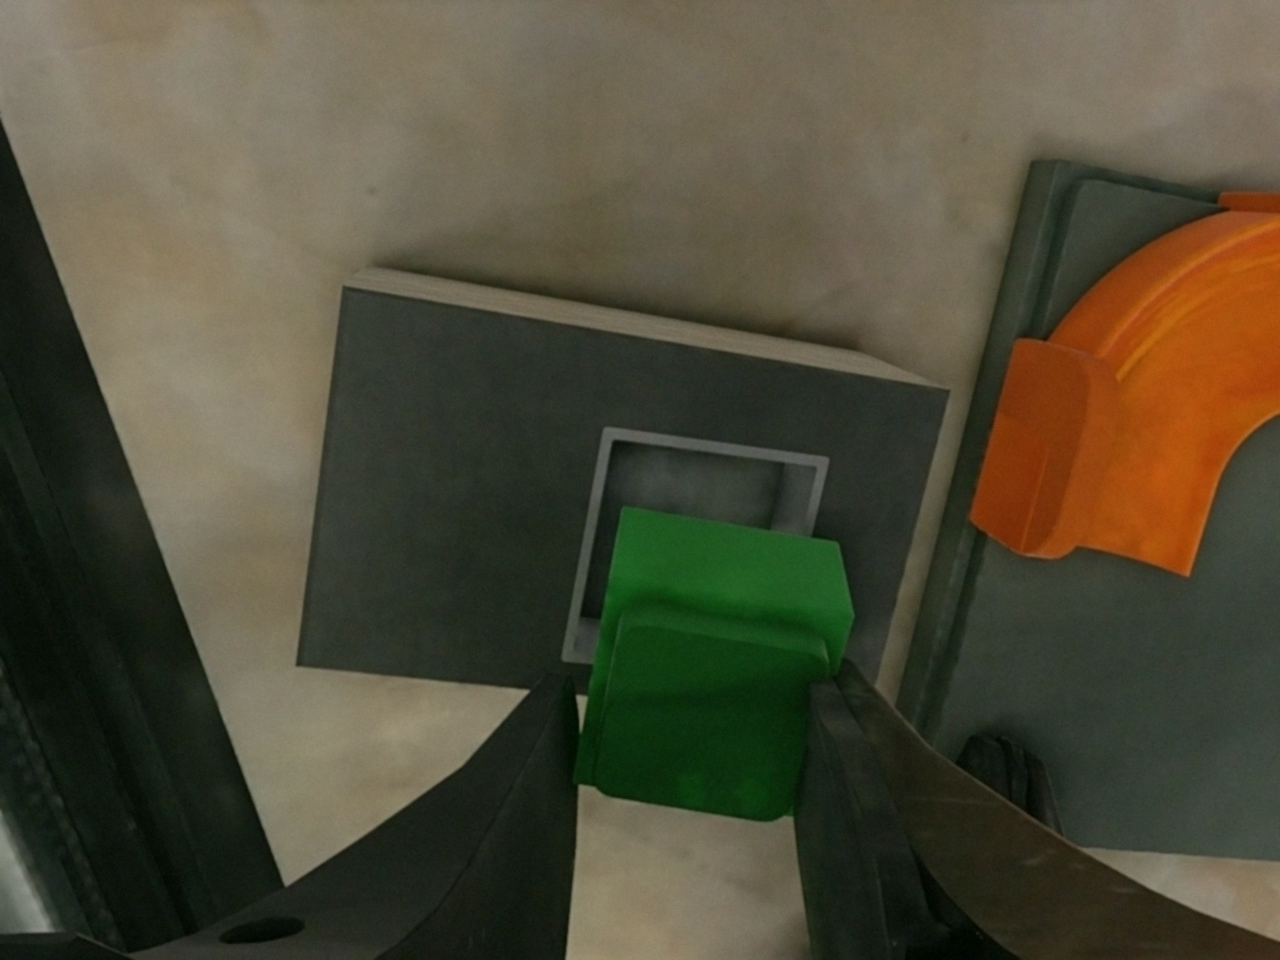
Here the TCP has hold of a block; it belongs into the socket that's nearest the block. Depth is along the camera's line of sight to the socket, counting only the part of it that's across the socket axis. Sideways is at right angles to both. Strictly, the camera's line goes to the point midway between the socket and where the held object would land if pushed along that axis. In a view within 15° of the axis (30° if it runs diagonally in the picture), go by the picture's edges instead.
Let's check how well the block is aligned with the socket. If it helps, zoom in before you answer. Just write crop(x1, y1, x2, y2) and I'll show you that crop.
crop(440, 380, 990, 930)
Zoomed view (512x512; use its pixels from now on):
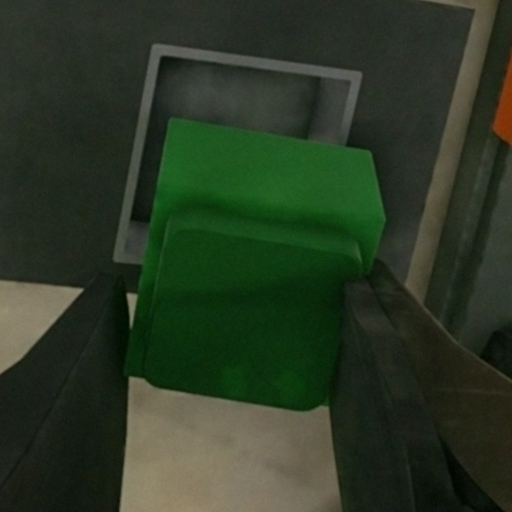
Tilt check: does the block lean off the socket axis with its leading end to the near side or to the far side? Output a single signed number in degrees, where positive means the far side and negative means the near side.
-3
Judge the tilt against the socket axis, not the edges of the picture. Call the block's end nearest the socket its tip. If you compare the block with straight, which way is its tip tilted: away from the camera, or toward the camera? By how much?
Toward the camera, 3 degrees
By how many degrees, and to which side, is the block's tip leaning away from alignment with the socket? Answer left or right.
15 degrees, right
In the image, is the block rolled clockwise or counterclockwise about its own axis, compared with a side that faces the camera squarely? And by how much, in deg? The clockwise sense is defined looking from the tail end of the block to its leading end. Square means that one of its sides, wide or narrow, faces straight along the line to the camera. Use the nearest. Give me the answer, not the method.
12 deg clockwise
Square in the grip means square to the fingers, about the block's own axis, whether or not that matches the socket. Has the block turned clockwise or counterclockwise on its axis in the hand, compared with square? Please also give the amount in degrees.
13 deg clockwise
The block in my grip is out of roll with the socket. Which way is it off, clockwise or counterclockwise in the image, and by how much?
Counterclockwise, by 2°.
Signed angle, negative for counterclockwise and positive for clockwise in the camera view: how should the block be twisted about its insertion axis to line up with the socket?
2°
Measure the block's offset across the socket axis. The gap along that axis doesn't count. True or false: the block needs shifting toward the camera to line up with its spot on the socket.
True
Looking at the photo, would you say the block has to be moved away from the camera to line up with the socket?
No
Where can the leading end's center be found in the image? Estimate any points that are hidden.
(249, 223)
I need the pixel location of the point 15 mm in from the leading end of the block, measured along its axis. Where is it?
(250, 281)
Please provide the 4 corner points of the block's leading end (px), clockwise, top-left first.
(170, 113), (370, 148), (321, 324), (137, 293)
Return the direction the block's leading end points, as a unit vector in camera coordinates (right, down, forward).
[0.04, -0.42, 0.91]
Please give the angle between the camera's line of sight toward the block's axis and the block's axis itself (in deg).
32
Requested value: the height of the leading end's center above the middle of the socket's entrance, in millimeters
8.2
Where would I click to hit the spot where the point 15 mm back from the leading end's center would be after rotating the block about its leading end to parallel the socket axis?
(273, 265)
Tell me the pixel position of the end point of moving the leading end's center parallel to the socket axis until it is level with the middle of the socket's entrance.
(238, 204)
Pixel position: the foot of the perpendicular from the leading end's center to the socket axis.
(248, 185)
